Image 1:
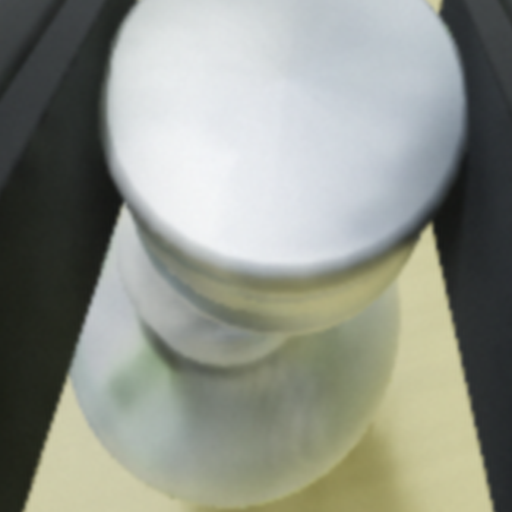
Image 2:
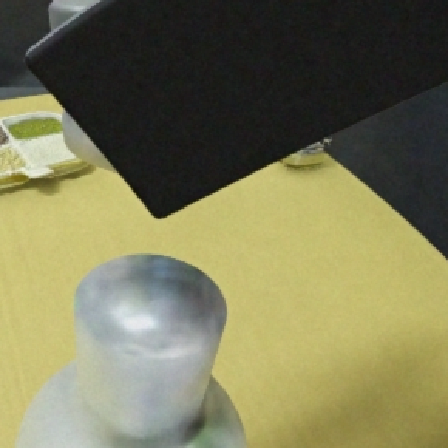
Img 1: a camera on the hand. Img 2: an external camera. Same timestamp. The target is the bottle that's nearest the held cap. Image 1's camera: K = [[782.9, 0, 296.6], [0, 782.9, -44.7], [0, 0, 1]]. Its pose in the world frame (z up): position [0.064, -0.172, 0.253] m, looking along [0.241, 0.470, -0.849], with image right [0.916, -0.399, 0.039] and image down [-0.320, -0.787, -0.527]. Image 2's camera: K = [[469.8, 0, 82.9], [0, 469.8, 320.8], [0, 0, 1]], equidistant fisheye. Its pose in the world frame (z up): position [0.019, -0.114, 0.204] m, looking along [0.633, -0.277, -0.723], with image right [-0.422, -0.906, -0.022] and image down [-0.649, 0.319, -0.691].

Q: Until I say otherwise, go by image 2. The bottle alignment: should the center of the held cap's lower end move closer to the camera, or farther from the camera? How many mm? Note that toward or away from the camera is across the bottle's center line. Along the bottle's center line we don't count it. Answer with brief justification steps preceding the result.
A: Image 2: leading end at [160, 138], bottle at [151, 301]
Image 1: leading end at [279, 179], bottle at [221, 234]
Let g be the gap along the axis, d the offset away from image 2's camera, and s the offset to the right in image 2
s ≈ -0.8 mm
In image 2 it looks 24.7 mm out along the axis: 0.72 g + 0.69 d = 24.7
In image 1 it looks 6.6 mm across the axis (right is positive): 0.9 d - 0.43 s = 6.6
Solving: g = 27.6 mm, d = 7.0 mm
=> 7.0 mm closer
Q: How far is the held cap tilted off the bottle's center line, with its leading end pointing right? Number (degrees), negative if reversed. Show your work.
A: Leading end at [160, 138]
10 mm back along its center line: [160, 75]
If it were straight, that would be at [164, 75]
The difference has a component of 4.3 px left
At about 7.13 px/mm, that's 4.3 / 7.13 = 0.6 mm
Its back end leans asin(0.6 / 10) = 3° that way, so its leading end points right
=> 3
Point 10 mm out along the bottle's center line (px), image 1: [217, 216]
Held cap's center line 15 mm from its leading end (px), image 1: [283, 118]
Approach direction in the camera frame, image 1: [-0.04, 0.53, 0.85]
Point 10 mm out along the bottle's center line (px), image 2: [155, 256]
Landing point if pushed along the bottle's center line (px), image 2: [149, 275]
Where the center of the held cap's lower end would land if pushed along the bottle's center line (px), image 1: [275, 240]
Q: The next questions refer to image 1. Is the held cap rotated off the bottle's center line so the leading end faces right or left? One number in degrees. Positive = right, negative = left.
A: 0
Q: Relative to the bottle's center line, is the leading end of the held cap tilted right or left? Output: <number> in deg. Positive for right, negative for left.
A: 0
